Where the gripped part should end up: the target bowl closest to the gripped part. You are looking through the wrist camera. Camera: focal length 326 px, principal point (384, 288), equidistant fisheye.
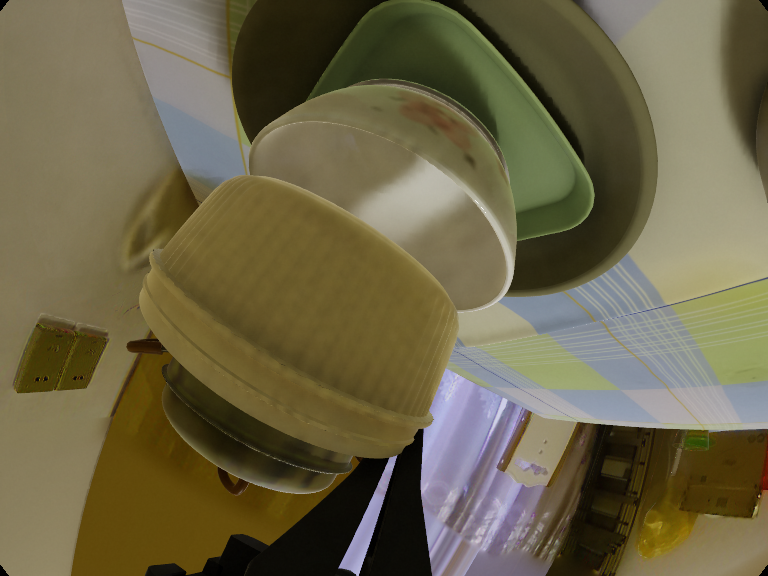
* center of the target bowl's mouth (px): (367, 236)
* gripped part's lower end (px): (345, 249)
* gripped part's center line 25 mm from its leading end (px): (311, 304)
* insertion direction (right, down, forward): [0.43, -0.84, 0.33]
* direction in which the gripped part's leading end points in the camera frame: [0.50, -0.85, 0.15]
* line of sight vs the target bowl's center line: 64°
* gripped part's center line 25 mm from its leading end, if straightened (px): (313, 304)
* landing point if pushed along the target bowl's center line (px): (360, 224)
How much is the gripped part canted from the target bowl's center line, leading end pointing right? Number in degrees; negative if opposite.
2
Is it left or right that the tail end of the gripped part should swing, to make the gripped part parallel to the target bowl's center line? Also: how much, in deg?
2° right
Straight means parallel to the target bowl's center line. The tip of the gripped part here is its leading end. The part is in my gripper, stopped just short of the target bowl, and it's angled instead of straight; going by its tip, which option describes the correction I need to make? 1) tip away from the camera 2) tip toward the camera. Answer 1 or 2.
1
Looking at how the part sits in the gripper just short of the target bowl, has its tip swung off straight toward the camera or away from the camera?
Its tip has swung 11° toward the camera.
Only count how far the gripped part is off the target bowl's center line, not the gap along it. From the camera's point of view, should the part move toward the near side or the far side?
Toward the far side.
